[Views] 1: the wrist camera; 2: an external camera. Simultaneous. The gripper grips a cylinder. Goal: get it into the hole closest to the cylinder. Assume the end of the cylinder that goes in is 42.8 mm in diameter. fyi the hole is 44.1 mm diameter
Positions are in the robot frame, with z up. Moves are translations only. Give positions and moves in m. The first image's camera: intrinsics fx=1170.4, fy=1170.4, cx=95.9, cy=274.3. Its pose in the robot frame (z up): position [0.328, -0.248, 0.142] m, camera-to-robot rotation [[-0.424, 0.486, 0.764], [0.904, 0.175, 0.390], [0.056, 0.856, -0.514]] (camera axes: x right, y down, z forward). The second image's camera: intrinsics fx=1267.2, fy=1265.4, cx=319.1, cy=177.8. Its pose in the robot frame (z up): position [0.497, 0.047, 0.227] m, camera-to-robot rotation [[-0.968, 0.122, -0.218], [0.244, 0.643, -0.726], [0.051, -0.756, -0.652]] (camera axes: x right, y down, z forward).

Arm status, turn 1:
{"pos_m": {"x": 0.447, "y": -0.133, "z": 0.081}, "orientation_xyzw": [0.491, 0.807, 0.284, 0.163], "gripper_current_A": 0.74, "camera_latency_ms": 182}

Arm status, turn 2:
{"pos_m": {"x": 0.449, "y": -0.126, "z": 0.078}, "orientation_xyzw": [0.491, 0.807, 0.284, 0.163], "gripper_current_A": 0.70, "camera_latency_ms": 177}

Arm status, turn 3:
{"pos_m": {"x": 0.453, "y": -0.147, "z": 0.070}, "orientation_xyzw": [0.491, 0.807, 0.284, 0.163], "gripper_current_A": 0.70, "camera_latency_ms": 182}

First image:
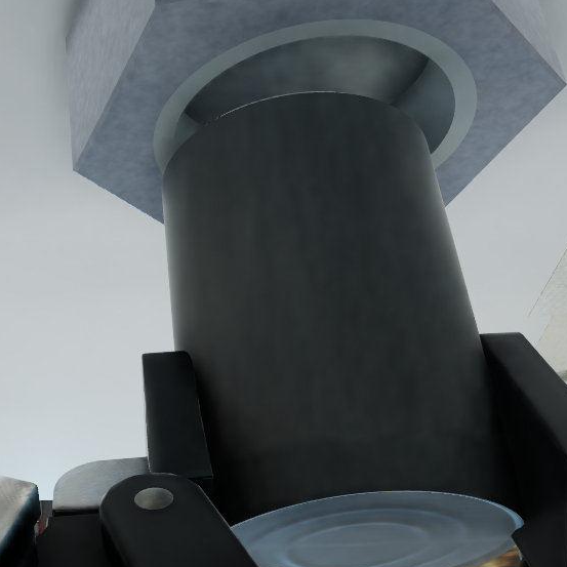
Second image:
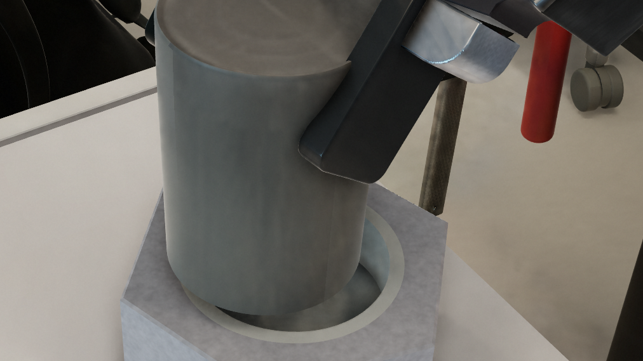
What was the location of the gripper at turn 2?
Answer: {"x": 0.449, "y": -0.126, "z": 0.078}

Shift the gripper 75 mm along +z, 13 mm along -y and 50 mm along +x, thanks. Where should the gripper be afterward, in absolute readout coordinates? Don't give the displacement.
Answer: {"x": 0.503, "y": -0.160, "z": 0.145}

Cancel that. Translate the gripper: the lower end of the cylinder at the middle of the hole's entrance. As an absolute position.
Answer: {"x": 0.447, "y": -0.147, "z": 0.066}

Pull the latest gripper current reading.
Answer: 0.70 A
